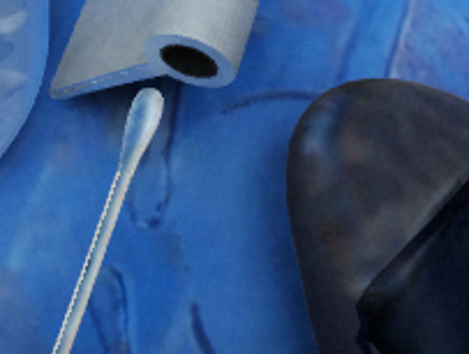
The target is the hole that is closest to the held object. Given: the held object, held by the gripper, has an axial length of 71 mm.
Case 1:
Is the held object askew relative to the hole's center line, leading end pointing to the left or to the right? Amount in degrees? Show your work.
Leading end at (152, 91)
30 mm back along its center line: (90, 270)
If it were straight, that would be at (84, 276)
The difference has a component of 4.5 px to the right
At about 7.46 px/mm, that's 4.5 / 7.46 = 0.6 mm
Its back end leans asin(0.6 / 30) = 1° that way, so its leading end points to the left
Answer: left, 1°
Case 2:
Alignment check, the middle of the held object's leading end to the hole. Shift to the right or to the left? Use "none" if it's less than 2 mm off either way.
right
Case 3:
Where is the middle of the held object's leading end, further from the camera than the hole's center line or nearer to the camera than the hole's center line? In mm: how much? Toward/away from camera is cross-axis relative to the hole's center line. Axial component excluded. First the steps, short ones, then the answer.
Leading end at (152, 91), hole at (188, 61)
Gap along the axis ≈ 2.6 mm
Pushed straight in, it lands at (158, 77)
Its miss has a component of 25.3 px further from the camera
Scale that way ≈ 3.12 px/mm
Offset = 25.3 / 3.12 = 8.1 mm
Answer: further, 8.1 mm
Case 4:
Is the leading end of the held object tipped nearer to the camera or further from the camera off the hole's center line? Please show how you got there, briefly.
If it were straight, the held object would be seen about 65° from end-on
It's seen about 55° from end-on
Its back end leans 65 - 55 = 10° nearer to the camera, so its leading end points further from the camera
Answer: further
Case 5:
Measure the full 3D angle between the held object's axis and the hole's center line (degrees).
10°
